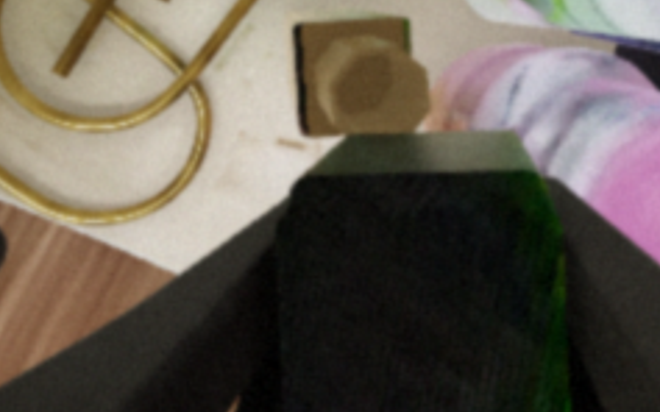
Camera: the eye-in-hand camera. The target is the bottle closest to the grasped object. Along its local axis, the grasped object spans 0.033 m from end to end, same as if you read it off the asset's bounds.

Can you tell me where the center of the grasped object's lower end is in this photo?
(432, 233)

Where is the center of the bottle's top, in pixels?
(381, 97)

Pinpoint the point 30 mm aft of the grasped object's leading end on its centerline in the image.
(422, 330)

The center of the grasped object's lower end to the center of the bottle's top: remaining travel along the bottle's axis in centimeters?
3.83 cm

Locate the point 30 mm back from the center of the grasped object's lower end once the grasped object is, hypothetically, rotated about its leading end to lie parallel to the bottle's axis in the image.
(524, 356)

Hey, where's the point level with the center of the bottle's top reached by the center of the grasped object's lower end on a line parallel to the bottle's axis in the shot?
(378, 160)

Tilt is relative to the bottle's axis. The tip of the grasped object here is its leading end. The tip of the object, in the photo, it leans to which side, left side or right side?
right

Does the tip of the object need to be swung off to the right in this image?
No.

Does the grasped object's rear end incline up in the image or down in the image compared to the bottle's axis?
up

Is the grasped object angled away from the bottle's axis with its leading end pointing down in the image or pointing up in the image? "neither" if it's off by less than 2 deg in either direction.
down

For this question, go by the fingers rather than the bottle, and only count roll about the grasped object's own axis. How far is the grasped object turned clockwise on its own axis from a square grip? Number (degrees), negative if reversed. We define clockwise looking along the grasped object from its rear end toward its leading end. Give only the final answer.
1

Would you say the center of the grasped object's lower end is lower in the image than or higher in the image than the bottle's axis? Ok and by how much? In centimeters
lower, 1.41 cm
